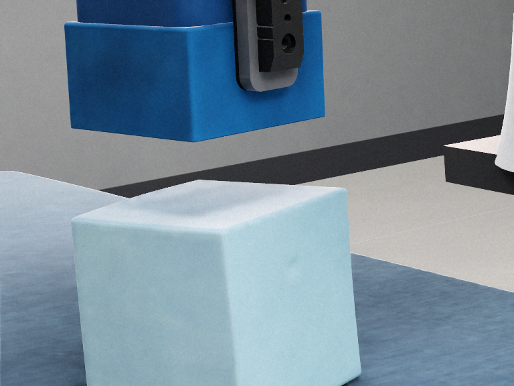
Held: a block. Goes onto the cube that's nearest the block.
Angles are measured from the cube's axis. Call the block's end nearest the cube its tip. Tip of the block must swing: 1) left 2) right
2

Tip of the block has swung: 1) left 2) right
1

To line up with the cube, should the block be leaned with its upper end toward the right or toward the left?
Its upper end should be leaned toward the left.

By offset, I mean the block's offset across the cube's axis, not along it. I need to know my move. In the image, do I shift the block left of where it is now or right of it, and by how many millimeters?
Right of it, 1.1 mm

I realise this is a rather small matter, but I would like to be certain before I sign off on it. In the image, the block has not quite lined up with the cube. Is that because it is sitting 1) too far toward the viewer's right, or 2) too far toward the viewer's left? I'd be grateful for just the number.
2

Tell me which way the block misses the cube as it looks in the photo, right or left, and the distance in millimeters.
Left, 1.1 millimeters

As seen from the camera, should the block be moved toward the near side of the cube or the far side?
near

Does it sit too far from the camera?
Yes.
